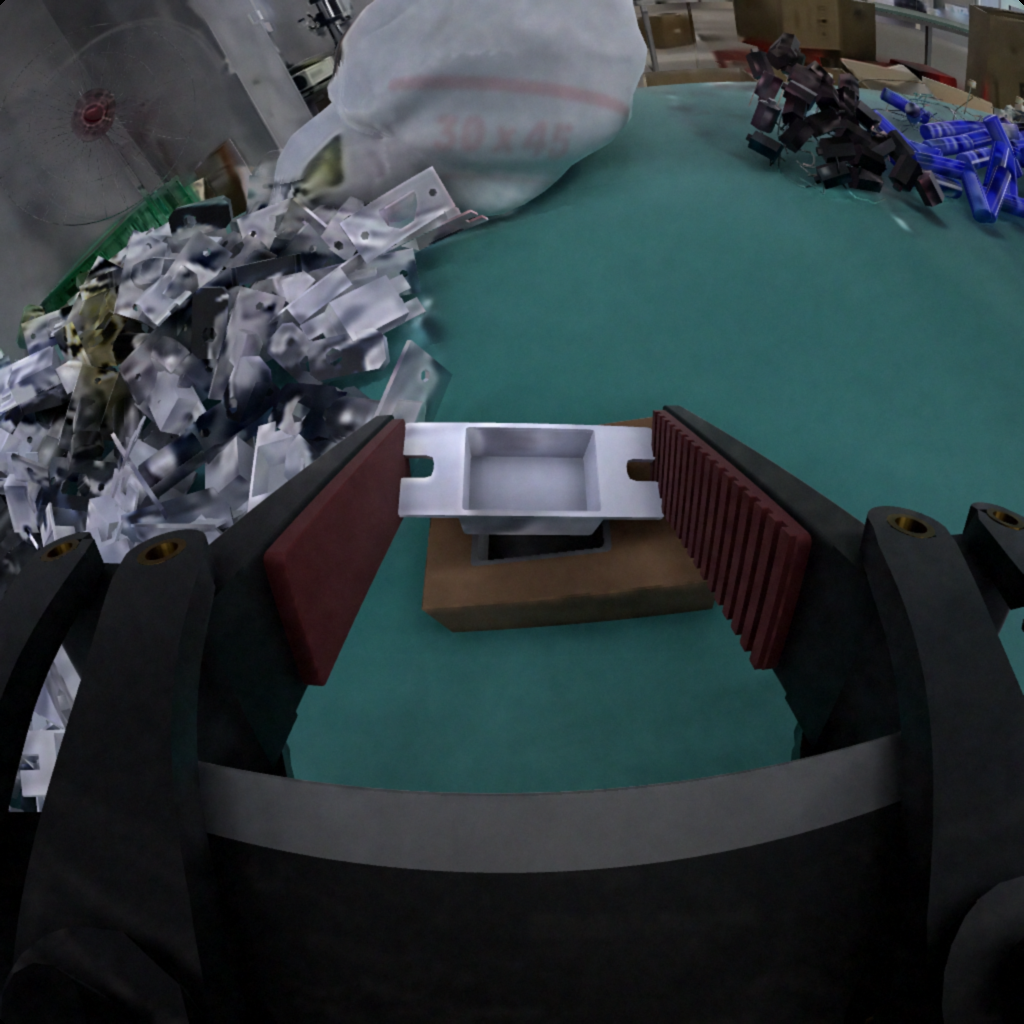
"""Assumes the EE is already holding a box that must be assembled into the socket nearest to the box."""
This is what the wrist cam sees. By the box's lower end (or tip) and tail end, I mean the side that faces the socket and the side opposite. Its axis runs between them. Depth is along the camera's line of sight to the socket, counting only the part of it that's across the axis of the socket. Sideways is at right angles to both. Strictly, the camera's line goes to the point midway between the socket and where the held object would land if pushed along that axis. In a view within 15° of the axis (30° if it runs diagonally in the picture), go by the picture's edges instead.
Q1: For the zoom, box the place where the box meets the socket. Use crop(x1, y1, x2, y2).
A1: crop(400, 370, 670, 640)
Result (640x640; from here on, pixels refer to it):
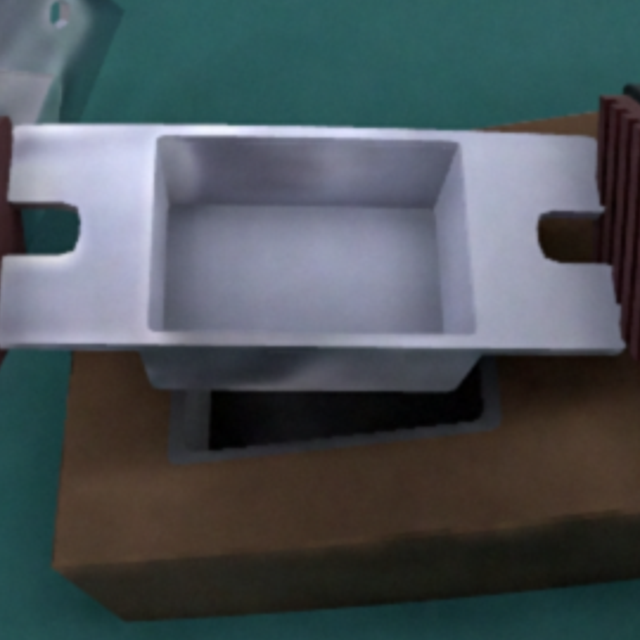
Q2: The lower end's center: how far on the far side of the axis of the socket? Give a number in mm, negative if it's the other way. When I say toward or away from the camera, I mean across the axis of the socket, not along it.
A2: -0.3
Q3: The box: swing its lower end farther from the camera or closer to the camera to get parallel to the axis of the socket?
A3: closer
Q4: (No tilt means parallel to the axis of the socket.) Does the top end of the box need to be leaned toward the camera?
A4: No
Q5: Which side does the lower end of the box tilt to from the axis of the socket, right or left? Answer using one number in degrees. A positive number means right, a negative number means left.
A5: -14.0
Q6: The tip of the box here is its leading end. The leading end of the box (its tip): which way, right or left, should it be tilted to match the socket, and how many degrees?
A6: Right, 14.0°
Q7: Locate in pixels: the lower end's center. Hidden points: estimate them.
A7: (302, 294)
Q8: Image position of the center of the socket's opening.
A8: (328, 340)
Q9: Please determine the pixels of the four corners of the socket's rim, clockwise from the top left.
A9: (192, 271), (467, 231), (484, 419), (183, 453)
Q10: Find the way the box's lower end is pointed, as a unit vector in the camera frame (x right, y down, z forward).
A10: [-0.03, 0.39, 0.92]
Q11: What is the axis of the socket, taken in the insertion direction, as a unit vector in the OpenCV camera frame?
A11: [0.28, 0.49, 0.83]
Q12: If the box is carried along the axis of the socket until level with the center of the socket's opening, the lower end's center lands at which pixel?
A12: (326, 343)
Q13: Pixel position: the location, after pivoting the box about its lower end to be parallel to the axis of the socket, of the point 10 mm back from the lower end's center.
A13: (278, 243)
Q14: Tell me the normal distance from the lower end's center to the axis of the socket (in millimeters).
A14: 0.5 mm
